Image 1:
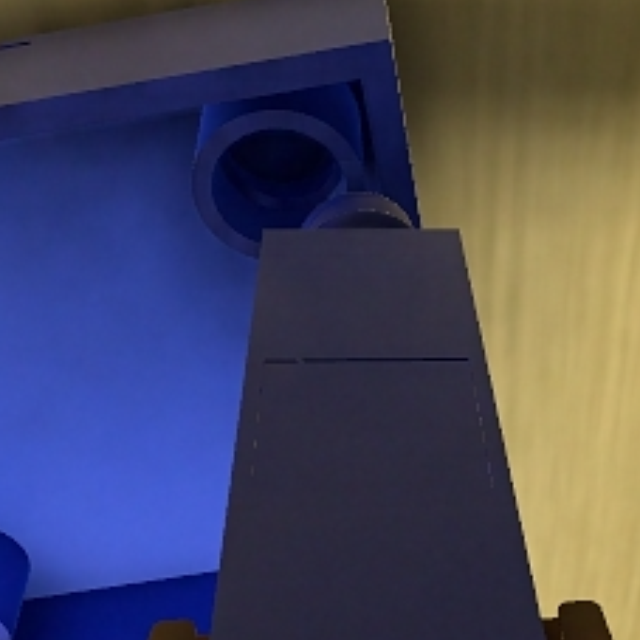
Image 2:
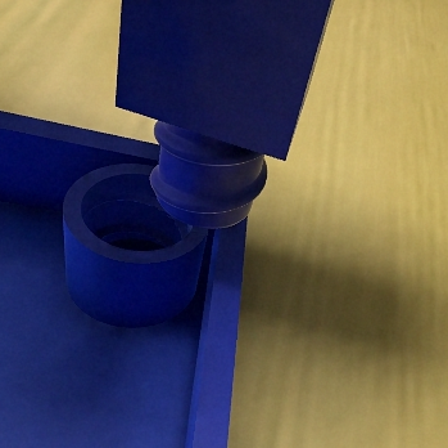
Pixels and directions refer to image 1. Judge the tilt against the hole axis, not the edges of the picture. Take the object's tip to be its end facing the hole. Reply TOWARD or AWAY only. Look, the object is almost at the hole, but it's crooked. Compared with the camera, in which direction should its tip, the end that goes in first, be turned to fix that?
TOWARD
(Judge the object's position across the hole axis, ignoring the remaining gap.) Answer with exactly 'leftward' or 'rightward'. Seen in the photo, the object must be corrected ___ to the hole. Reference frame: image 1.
leftward
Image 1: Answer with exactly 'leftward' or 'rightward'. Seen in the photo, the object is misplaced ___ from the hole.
rightward
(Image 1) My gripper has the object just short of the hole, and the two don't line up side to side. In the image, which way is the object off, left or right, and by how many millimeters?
Right, 14.2 mm
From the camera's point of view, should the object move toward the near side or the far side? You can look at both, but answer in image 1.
Toward the near side.
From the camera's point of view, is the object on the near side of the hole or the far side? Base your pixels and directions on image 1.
The far side.
